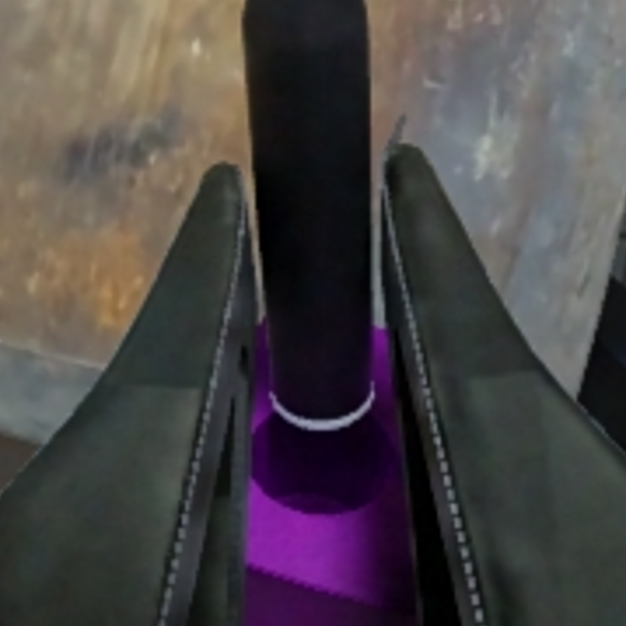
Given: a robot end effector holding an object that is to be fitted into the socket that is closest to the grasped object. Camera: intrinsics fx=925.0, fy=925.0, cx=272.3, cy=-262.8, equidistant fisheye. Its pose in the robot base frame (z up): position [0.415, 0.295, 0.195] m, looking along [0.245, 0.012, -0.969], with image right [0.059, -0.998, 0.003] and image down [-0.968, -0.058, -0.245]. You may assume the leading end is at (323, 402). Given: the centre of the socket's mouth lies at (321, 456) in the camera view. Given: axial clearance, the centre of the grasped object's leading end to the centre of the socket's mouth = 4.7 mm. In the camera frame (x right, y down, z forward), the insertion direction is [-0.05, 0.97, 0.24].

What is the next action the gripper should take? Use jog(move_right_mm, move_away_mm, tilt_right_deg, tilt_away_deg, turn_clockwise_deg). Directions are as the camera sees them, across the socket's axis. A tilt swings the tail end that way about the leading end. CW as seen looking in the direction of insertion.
jog(1.0, -5.8, 7, -5, 0)
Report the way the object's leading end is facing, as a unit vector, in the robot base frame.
[-0.92, -0.11, -0.38]
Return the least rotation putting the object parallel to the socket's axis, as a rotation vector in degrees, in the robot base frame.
[3, -5, -6]
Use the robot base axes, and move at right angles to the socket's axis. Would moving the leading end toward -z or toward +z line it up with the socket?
+z
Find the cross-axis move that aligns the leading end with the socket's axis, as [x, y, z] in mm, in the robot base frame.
[-2.8, -0.1, 5.2]
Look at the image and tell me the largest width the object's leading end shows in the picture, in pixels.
95
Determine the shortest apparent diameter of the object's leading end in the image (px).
65
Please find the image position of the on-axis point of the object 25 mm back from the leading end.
(317, 267)
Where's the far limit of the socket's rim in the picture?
(330, 401)
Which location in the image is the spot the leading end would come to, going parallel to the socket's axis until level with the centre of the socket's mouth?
(320, 421)
